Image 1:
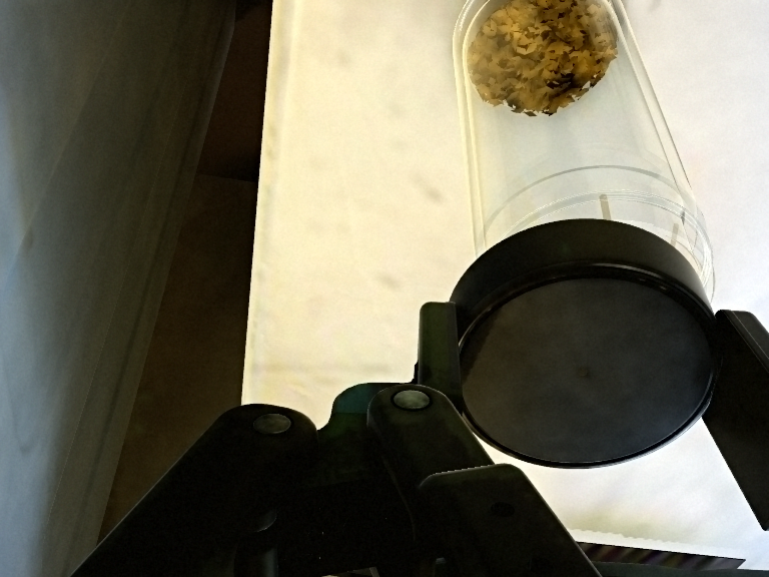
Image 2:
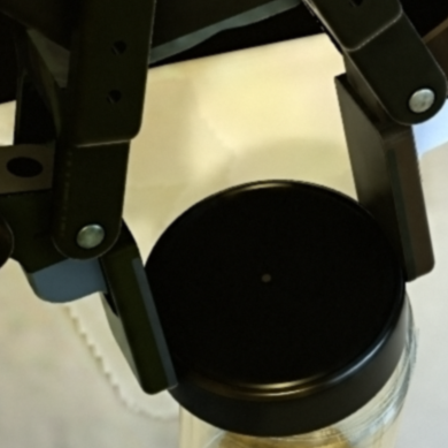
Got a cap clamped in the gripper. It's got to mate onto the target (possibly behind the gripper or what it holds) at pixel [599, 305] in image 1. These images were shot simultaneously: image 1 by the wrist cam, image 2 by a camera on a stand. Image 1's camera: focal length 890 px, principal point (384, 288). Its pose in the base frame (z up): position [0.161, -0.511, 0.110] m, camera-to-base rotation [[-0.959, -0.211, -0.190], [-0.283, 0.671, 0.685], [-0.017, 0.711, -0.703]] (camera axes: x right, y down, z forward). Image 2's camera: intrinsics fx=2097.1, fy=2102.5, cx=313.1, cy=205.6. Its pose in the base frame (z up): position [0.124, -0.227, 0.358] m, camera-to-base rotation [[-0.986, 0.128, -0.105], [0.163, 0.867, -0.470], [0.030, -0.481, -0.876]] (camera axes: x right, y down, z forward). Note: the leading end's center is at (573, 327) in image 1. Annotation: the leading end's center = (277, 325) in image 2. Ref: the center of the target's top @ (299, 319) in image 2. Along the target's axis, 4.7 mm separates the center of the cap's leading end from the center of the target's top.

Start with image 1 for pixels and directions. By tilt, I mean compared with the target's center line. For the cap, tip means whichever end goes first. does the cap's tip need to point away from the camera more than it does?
no

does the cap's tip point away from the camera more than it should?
yes
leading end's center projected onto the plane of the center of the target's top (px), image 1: (570, 309)
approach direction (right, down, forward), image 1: [0.02, -0.71, 0.70]
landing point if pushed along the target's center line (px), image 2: (277, 335)

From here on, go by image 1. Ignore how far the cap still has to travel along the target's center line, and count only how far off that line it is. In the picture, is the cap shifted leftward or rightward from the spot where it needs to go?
It's shifted leftward.

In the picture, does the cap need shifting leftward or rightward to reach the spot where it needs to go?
It needs shifting rightward.
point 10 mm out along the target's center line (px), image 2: (300, 296)
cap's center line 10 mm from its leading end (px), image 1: (580, 361)
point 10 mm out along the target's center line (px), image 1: (607, 343)
